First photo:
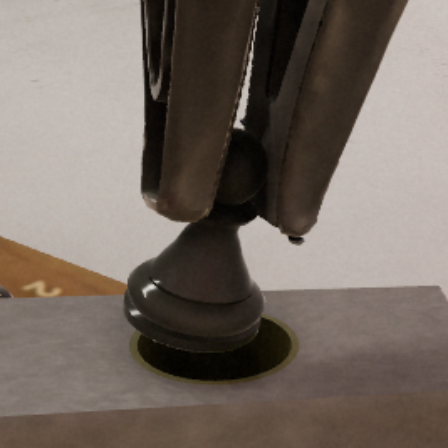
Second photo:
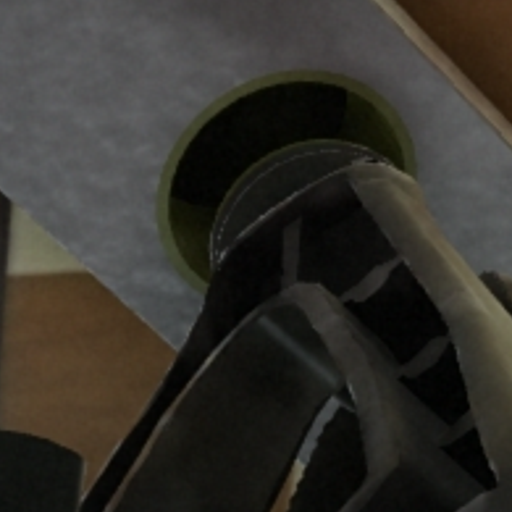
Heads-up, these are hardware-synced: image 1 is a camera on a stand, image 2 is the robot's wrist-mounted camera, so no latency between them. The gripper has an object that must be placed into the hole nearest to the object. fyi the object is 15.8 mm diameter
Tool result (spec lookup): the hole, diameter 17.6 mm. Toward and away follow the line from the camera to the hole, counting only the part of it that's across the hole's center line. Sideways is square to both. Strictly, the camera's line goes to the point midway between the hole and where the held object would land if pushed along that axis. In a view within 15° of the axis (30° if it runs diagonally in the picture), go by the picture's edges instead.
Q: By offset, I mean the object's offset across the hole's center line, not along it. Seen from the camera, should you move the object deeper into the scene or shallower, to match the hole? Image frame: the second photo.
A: Shallower
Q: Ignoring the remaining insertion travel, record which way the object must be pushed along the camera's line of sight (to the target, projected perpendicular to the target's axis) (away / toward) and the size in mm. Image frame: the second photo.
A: Toward, 3.0 mm
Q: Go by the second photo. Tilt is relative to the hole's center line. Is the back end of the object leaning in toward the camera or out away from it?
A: toward
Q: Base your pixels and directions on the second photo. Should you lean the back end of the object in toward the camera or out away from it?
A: away
